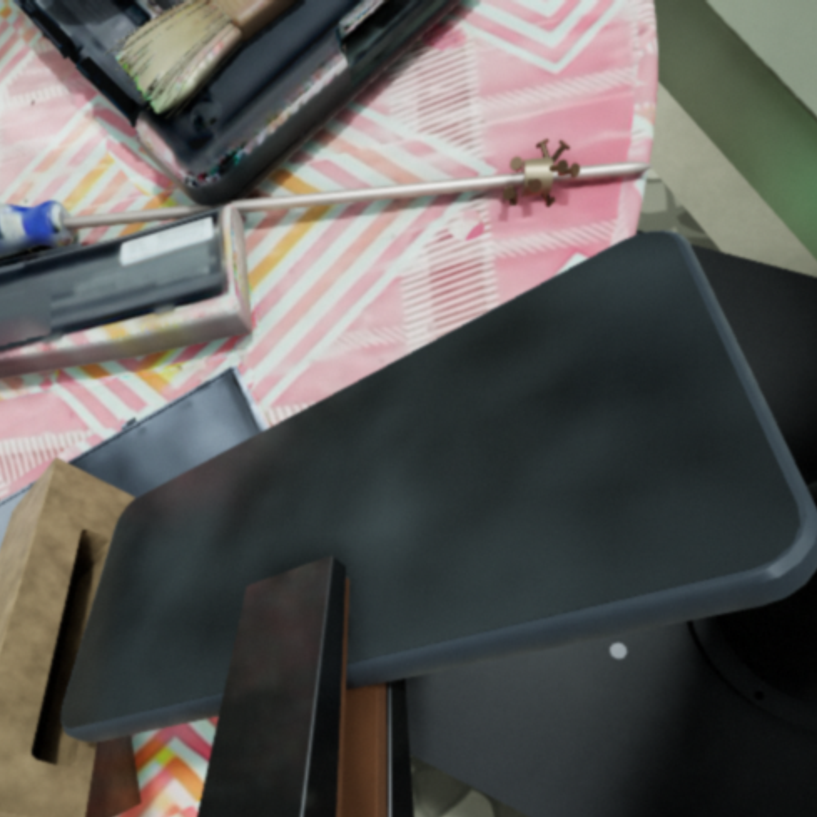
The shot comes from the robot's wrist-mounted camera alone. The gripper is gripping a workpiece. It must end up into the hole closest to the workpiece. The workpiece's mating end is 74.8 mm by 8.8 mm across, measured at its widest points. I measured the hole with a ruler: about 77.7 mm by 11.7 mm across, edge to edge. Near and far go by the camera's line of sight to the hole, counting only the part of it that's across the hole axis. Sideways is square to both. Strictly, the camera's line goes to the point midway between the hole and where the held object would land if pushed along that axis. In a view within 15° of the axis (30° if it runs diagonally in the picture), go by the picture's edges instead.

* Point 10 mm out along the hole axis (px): (96, 617)
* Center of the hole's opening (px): (78, 632)
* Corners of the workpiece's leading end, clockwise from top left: (117, 513), (137, 526), (81, 732), (53, 724)
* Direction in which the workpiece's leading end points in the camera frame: [-0.79, 0.30, 0.53]

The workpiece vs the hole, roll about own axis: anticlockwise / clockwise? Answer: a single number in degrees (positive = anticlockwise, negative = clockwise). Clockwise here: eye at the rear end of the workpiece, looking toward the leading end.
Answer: 0.0
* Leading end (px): (100, 613)
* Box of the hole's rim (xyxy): [29, 526, 114, 768]

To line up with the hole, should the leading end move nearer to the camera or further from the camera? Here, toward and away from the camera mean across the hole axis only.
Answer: Nearer

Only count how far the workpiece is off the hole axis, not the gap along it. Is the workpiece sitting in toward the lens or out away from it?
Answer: out
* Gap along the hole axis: 9.2 mm
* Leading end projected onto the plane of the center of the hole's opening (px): (84, 627)
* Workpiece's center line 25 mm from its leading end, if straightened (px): (148, 570)
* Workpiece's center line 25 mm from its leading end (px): (157, 591)
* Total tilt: 14.2 degrees
